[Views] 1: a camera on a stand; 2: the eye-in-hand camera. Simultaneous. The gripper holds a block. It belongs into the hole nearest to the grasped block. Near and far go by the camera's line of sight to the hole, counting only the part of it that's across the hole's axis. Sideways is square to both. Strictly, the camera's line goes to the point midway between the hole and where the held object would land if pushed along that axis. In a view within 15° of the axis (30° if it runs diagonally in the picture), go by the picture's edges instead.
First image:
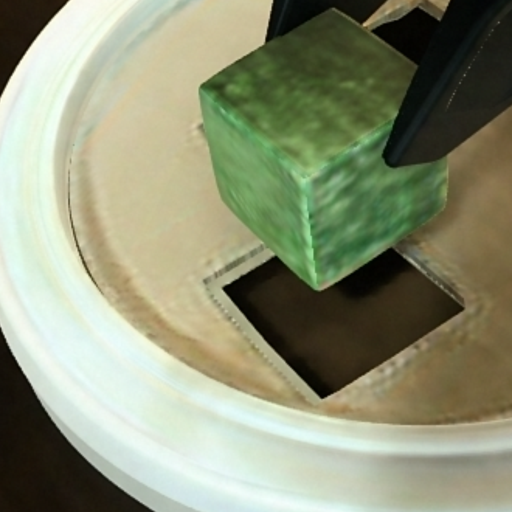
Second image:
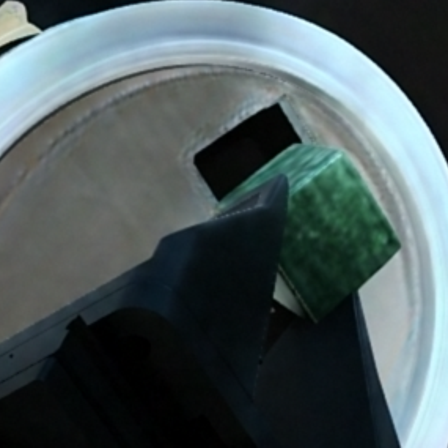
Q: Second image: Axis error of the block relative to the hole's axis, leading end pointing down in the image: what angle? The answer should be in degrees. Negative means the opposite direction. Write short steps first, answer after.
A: Leading end at x=282, y=217
20 mm back along its center line: x=313, y=229
If it were straight, that would be at x=314, y=231
The difference has a component of 1.2 px up in the image
At about 4.2 px/mm, that's 1.2 / 4.2 = 0.3 mm
Its back end leans asin(0.3 / 20) = 1° that way, so its leading end points down in the image
Answer: 1
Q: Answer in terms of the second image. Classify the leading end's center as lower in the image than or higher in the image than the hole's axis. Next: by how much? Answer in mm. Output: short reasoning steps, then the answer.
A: Leading end at x=282, y=217, hole at x=270, y=175
Gap along the axis ≈ 13.0 mm
Pushed straight in, it lands at x=264, y=209
Its miss has a component of 34.2 px down in the image
Scale that way ≈ 3.51 px/mm
Offset = 34.2 / 3.51 = 9.7 mm
Answer: lower, 9.7 mm
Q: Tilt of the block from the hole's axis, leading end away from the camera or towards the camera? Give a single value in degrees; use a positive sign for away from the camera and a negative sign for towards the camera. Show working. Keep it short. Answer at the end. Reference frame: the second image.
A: If it were straight, the block would be seen about 26° from end-on
It's seen about 25° from end-on
Its back end leans 26 - 25 = 1° towards the camera, so its leading end points away from the camera
Answer: 1
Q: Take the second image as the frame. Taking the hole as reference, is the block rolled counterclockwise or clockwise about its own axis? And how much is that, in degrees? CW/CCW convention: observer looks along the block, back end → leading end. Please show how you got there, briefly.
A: Across its leading end, its midline runs from x=240, y=252 to x=321, y=184
Matched to the hole, that would run from x=239, y=251 to x=322, y=185
So it's rolled about 1° counterclockwise
Answer: counterclockwise, 1°
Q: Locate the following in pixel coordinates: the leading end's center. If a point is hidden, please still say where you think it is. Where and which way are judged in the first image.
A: x=330, y=205
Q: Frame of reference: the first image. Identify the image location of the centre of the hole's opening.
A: x=330, y=293
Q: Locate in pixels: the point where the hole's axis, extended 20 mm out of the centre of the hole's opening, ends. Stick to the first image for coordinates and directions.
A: x=321, y=221
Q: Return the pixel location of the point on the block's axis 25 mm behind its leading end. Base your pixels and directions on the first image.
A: x=320, y=104
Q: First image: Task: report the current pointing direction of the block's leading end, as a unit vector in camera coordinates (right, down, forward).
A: [0.17, 0.61, 0.77]
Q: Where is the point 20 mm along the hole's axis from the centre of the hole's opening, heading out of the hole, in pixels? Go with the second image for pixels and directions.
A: x=299, y=184
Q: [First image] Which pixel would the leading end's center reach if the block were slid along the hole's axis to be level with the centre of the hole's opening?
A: x=336, y=252
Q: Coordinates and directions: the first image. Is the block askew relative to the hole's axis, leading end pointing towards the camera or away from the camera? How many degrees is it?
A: away, 1°
